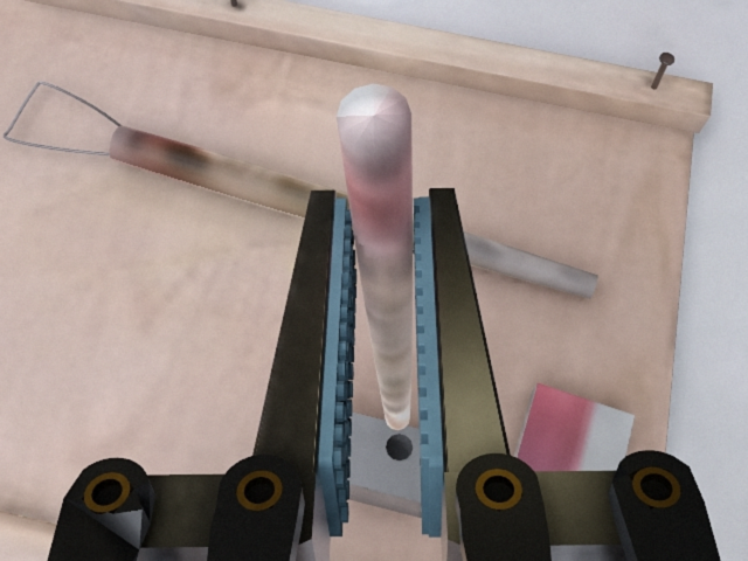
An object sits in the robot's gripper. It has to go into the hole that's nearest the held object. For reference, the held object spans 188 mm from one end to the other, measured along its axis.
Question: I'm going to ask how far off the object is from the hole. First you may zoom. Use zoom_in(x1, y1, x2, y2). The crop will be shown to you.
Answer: zoom_in(340, 350, 460, 470)
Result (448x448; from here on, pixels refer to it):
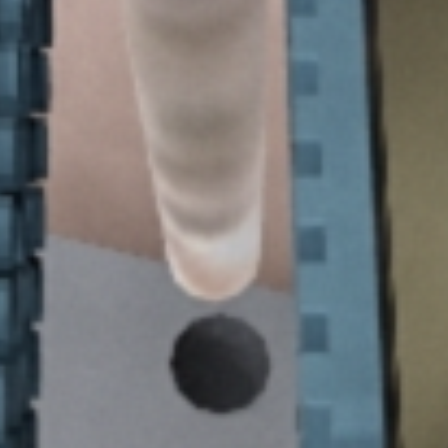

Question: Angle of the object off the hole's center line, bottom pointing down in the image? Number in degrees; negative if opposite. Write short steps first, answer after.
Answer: Bottom at (214, 255)
50 mm back along its center line: (202, 103)
If it were straight, that would be at (246, 88)
The difference has a component of 14.4 px down in the image
At about 12.16 px/mm, that's 14.4 / 12.16 = 1.2 mm
Its tail end leans asin(1.2 / 50) = 1° that way, so its bottom points up in the image
Final answer: -1

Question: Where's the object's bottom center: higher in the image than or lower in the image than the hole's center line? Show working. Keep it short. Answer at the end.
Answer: Bottom at (214, 255), hole at (220, 363)
Gap along the axis ≈ 34.3 mm
Pushed straight in, it lands at (196, 342)
Its miss has a component of 20.7 px up in the image
Scale that way ≈ 9.67 px/mm
Offset = 20.7 / 9.67 = 2.1 mm
Final answer: Higher

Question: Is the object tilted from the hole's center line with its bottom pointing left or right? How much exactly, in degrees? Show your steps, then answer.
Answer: Bottom at (214, 255)
50 mm back along its center line: (202, 103)
If it were straight, that would be at (246, 88)
The difference has a component of 44.8 px left
At about 12.68 px/mm, that's 44.8 / 12.68 = 3.5 mm
Its tail end leans asin(3.5 / 50) = 4° that way, so its bottom points right
Final answer: 4° right
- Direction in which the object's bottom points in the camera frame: [0.04, 0.38, 0.92]
